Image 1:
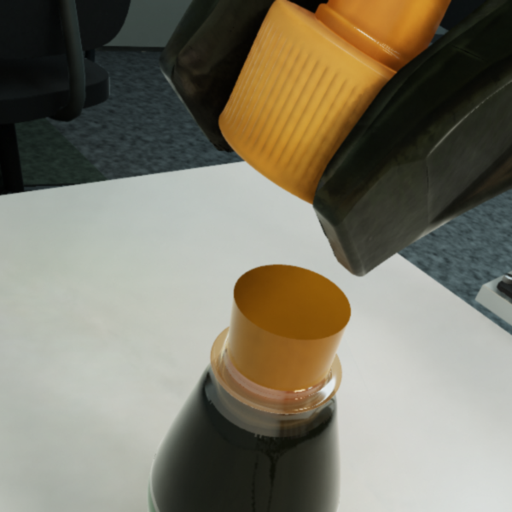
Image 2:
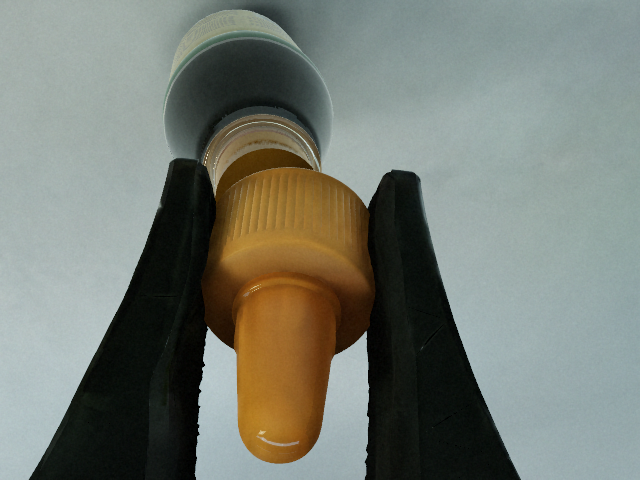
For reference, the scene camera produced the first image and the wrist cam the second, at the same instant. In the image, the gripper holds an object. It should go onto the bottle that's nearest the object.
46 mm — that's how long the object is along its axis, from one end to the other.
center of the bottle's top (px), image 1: [293, 299]
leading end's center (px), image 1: [302, 165]
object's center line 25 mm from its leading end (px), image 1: [385, 13]
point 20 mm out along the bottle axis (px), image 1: [314, 215]
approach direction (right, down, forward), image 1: [-0.21, 0.74, 0.63]
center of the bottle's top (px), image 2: [269, 200]
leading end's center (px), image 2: [291, 234]
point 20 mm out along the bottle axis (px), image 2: [278, 236]
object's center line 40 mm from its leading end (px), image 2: [280, 414]
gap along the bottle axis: 30 mm
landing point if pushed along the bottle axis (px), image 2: [275, 179]
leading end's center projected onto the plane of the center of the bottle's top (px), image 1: [271, 303]

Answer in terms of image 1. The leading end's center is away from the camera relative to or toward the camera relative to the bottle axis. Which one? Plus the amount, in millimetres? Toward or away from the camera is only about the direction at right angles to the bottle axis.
toward, 3 mm

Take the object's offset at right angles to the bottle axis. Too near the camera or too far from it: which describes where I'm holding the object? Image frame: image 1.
Too near the camera.

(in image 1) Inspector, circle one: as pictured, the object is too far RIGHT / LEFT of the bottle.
Left

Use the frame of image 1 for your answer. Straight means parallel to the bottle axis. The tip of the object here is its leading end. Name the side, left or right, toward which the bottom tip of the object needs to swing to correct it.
right

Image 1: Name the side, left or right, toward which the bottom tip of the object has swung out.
left

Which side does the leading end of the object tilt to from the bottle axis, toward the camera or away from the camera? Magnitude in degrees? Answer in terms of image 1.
toward, 5.8°

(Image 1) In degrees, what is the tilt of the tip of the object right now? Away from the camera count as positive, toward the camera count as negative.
-5.8°
